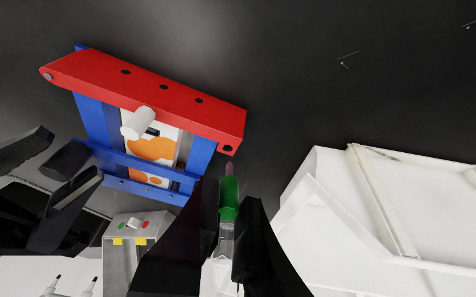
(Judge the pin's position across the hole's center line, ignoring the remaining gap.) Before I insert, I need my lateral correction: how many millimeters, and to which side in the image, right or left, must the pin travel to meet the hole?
5 mm, left
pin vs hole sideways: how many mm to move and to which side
5 mm, left
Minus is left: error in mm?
5 mm
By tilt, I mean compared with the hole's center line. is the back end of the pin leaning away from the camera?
no
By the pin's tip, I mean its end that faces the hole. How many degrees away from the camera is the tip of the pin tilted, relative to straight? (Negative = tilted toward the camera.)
13°
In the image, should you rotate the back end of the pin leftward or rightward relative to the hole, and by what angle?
Leftward, 5°
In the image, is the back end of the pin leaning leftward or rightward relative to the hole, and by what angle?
Rightward, 5°
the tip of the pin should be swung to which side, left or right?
right
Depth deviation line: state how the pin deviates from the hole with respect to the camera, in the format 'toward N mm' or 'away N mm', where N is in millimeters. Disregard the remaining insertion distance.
away 8 mm
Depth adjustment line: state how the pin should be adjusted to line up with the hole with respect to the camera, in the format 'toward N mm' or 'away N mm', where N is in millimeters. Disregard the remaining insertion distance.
toward 8 mm
